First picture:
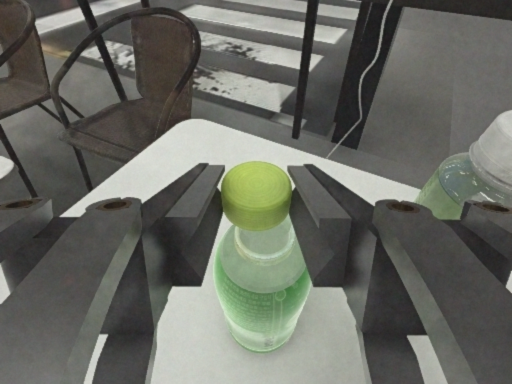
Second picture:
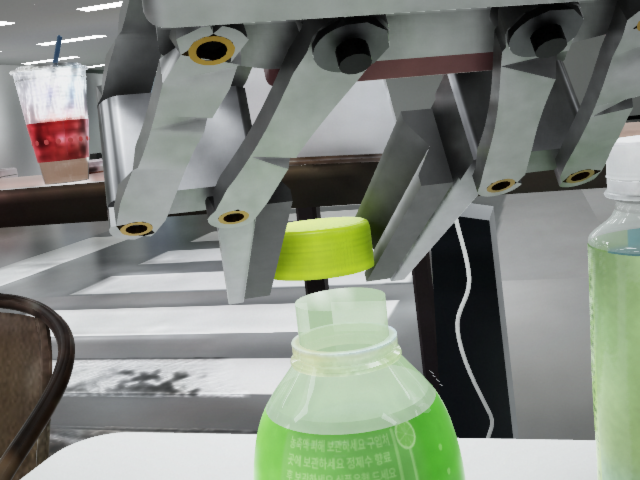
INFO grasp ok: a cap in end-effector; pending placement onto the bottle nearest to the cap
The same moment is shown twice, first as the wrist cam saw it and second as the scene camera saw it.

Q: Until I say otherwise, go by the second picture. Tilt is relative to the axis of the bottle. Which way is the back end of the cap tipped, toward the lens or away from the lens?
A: Away from the lens

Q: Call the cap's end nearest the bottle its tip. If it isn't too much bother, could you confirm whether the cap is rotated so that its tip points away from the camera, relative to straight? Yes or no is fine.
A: No

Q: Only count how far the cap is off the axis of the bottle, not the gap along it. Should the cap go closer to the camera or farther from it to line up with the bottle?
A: Closer

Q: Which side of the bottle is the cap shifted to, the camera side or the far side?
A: The far side, 1 mm.

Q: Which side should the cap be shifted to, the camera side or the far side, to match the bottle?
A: The camera side, 1 mm.

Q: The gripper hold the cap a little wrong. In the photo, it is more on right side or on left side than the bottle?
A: Left side
